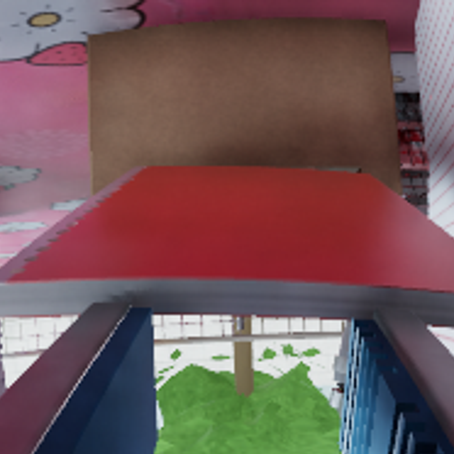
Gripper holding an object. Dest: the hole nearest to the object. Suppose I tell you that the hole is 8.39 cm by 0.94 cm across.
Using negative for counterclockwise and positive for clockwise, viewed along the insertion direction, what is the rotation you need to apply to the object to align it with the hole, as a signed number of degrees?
-4.5°
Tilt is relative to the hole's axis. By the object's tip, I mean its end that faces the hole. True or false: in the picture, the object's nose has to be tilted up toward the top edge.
False
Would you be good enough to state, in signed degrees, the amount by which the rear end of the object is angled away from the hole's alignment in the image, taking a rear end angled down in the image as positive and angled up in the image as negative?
+19.9°
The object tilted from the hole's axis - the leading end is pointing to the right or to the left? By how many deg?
right, 0.2 degrees
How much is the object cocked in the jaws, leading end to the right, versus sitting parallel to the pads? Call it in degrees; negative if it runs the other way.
-0.5
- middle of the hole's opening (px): [247, 181]
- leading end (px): [251, 174]
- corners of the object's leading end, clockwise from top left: [134, 166], [369, 173], [367, 189], [134, 182]
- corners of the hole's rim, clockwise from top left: [132, 178], [360, 167], [362, 191], [133, 202]
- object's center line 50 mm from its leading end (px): [252, 199]
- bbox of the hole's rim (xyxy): [132, 167, 362, 202]
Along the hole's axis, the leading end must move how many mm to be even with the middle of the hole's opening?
Hard to tell when looking along the axis: roughly 1 to 25 mm. A look from the side would settle it.
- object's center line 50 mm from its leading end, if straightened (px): [253, 135]
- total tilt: 19.9 degrees
